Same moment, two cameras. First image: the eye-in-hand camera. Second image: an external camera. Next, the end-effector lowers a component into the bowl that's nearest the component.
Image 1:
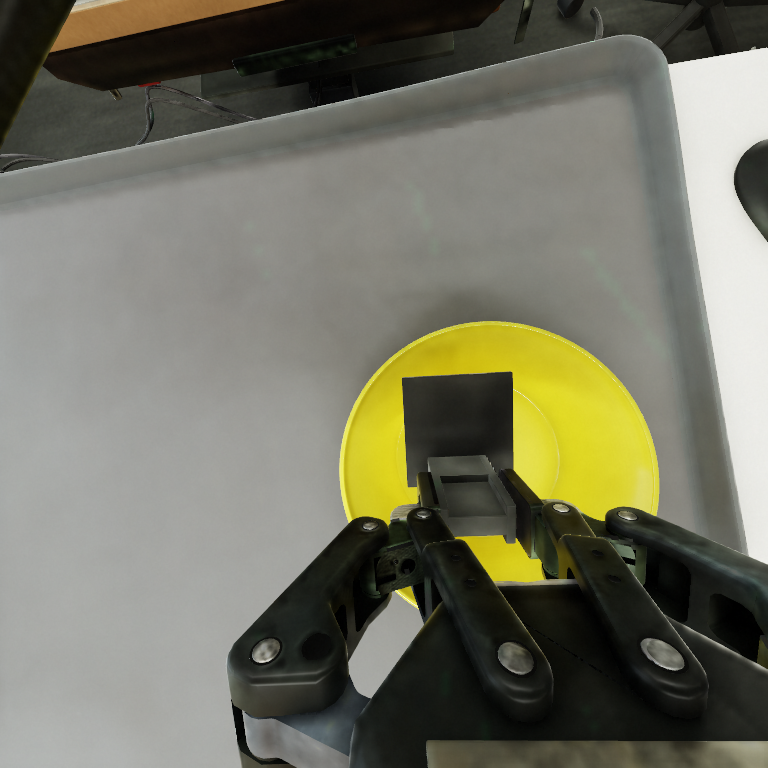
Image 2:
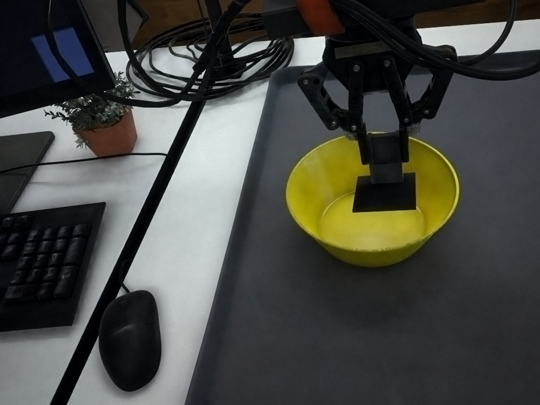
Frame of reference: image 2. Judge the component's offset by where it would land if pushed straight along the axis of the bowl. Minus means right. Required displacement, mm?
15.8 mm
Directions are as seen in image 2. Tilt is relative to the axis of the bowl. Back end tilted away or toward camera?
away
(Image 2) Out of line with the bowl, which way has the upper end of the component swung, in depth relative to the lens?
Away from the lens
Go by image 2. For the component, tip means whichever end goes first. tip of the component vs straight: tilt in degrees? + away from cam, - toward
-17°
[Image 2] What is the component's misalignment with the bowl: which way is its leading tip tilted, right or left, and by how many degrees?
Right, 4 degrees
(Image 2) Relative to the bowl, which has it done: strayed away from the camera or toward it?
toward
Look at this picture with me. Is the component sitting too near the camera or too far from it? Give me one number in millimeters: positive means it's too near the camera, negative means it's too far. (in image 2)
+28.6 mm
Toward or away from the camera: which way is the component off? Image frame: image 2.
Toward the camera
